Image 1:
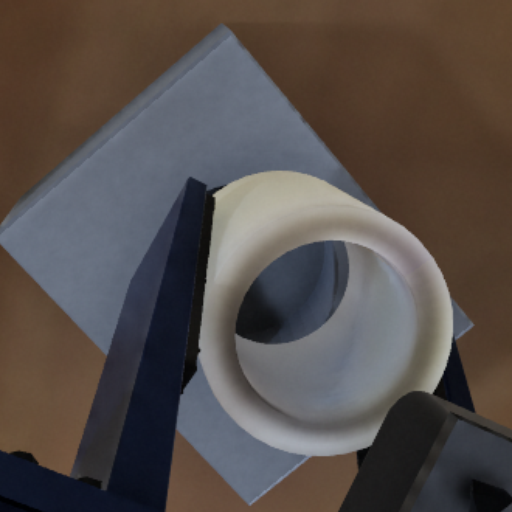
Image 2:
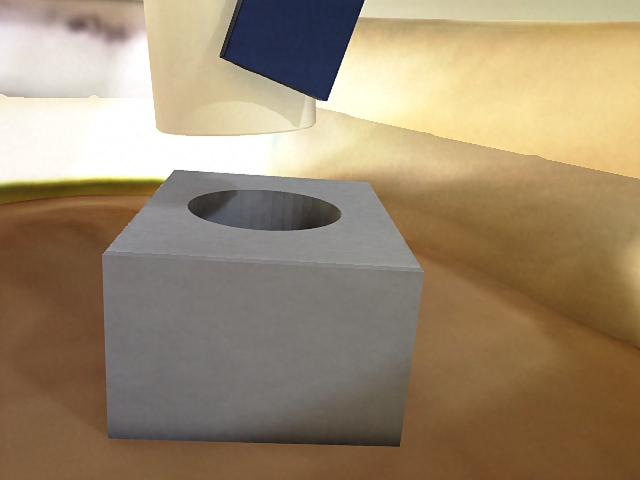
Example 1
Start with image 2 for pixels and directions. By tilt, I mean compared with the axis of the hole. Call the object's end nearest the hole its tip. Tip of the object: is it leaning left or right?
Right.

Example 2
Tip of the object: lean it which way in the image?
Left

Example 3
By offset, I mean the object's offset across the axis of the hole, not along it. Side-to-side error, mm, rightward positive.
-9 mm

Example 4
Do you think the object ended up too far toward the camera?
Yes

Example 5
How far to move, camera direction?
2 mm away from the camera.

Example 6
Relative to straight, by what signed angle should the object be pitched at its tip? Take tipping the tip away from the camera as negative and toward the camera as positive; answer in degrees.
-2°

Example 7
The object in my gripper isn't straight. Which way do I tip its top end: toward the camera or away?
Toward the camera.

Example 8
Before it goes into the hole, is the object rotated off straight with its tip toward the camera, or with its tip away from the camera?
It's rotated with its tip toward the camera.
